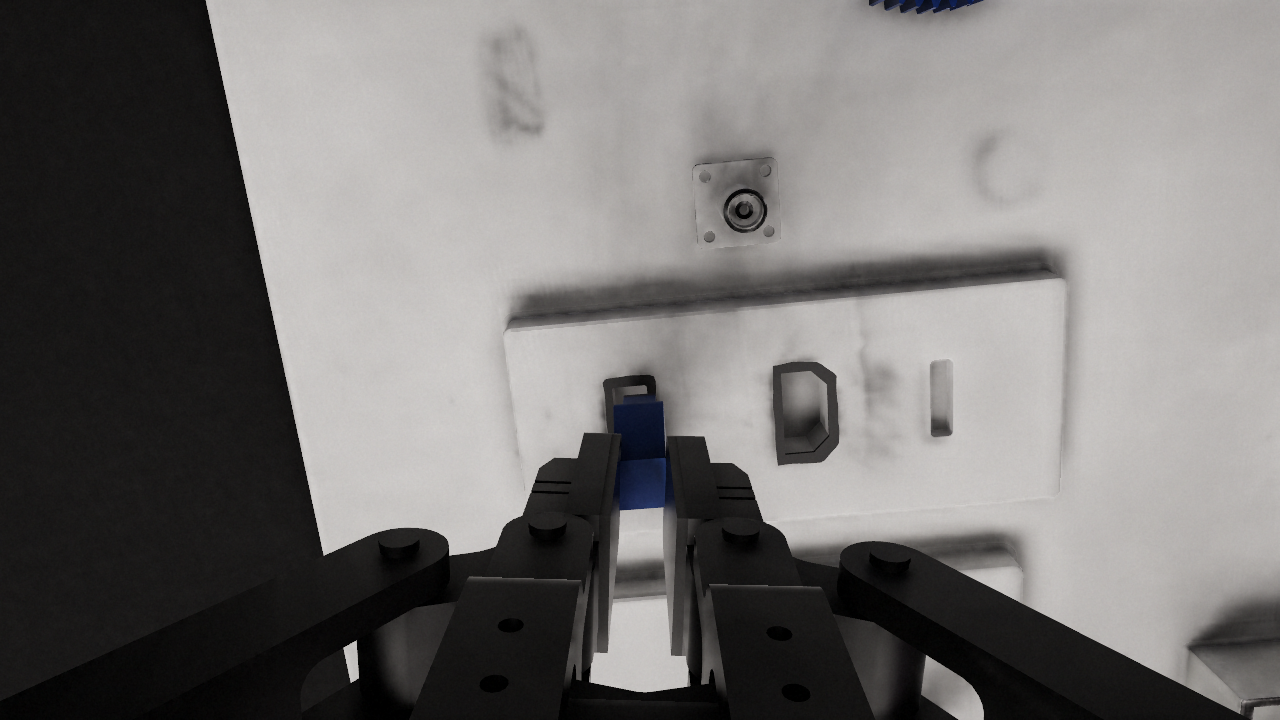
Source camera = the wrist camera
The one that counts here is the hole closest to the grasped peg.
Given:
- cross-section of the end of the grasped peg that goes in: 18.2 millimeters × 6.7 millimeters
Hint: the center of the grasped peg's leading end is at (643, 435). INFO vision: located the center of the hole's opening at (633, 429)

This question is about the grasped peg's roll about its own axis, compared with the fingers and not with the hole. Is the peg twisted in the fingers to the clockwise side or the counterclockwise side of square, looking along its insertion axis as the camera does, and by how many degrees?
the counterclockwise side, 6 degrees
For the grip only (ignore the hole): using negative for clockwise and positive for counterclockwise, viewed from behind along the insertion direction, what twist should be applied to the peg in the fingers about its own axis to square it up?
-6°
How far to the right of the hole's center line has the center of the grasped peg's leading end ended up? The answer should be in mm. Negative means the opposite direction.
2
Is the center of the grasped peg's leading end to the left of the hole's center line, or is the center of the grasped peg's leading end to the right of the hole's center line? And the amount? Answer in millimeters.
2 mm right
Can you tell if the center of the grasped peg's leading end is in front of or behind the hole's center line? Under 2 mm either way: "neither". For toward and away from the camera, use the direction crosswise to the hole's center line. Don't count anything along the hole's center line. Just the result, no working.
neither
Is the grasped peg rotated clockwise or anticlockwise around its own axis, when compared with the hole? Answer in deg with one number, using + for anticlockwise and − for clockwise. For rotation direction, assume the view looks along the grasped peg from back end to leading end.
-1
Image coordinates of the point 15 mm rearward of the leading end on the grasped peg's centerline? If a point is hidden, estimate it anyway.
(642, 462)
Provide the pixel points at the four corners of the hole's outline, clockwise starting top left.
(611, 387), (646, 384), (655, 469), (620, 472)
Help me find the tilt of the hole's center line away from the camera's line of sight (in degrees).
20
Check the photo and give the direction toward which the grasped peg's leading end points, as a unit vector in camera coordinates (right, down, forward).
[0.01, -0.26, 0.97]
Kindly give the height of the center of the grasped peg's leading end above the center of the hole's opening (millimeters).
4
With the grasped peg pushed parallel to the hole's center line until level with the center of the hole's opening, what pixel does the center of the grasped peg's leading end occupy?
(643, 429)
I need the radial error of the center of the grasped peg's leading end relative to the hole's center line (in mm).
2
